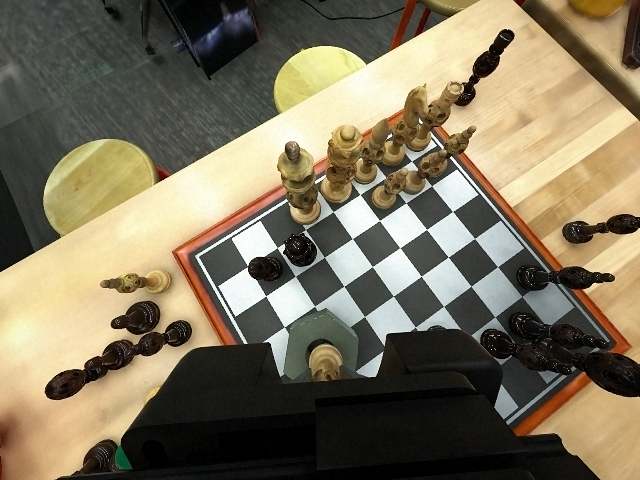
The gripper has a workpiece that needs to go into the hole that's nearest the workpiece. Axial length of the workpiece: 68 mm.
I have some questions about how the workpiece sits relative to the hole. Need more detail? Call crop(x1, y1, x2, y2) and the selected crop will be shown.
crop(270, 310, 370, 410)
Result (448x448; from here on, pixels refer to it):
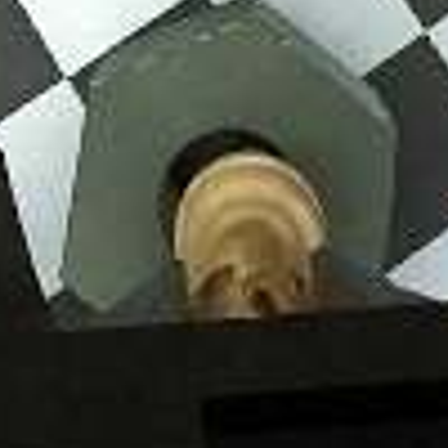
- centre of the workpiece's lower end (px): x=251, y=229
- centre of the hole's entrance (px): x=230, y=205
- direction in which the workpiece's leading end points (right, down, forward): [0.02, 0.18, 0.98]
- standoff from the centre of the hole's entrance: 15.9 mm
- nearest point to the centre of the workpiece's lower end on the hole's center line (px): x=230, y=238
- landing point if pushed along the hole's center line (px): x=249, y=197
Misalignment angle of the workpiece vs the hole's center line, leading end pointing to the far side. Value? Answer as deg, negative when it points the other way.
0
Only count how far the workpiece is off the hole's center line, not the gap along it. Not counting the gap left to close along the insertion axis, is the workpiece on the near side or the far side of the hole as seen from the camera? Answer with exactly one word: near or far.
near
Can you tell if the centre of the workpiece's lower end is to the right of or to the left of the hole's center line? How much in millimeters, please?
right, 3.9 mm
